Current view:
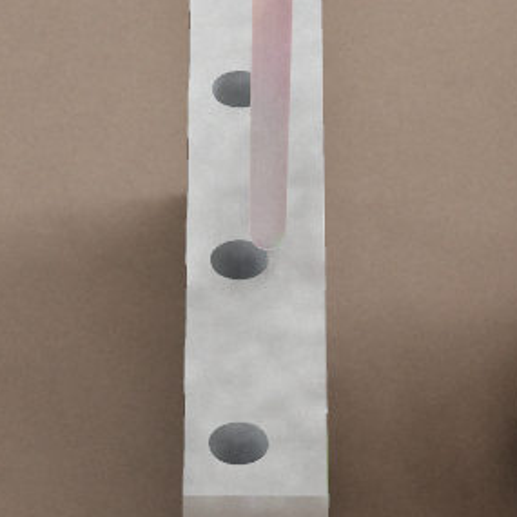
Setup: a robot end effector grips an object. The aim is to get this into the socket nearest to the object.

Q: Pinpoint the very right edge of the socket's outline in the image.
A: (268,259)

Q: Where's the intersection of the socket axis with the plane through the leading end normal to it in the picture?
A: (239,243)

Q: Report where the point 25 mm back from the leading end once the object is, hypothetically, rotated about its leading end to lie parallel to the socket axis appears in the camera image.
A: (267,101)

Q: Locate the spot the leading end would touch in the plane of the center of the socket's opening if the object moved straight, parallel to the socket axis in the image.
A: (266,261)

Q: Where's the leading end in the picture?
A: (266,245)

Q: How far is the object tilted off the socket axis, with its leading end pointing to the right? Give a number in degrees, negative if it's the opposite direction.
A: -1

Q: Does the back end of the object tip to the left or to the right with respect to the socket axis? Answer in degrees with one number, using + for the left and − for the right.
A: -1

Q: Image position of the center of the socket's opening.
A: (239,259)

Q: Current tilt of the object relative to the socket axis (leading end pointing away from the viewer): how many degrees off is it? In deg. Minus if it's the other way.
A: -14

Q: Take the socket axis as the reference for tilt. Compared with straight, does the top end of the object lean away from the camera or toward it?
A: away
